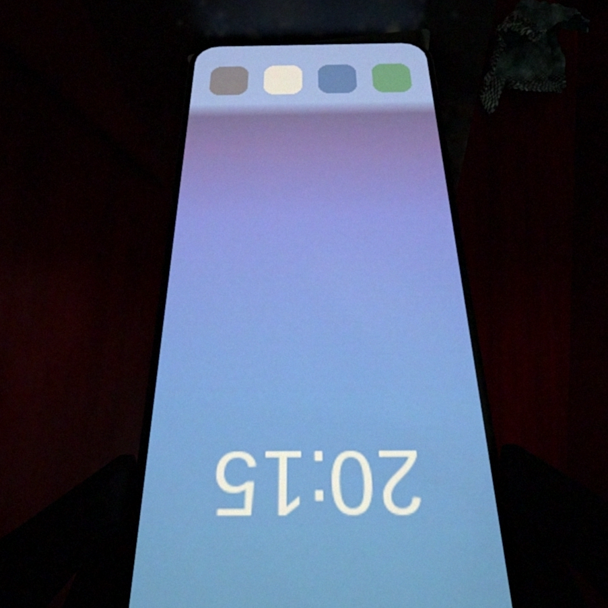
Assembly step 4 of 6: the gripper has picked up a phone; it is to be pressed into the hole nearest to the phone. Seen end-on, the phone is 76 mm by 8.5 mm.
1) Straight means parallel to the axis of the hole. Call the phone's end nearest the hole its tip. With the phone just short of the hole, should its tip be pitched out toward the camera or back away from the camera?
Back away from the camera
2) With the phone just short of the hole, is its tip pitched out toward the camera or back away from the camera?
Out toward the camera
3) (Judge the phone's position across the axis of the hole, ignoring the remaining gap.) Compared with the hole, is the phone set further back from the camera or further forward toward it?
Further forward
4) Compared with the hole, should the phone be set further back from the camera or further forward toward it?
Further back
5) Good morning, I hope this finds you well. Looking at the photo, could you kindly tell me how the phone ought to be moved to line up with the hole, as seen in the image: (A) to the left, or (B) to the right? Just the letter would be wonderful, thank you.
A
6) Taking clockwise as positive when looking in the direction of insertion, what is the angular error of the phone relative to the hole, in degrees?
5°
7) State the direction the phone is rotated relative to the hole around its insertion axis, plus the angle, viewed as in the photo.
clockwise, 5°
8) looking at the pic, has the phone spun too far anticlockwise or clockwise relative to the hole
clockwise
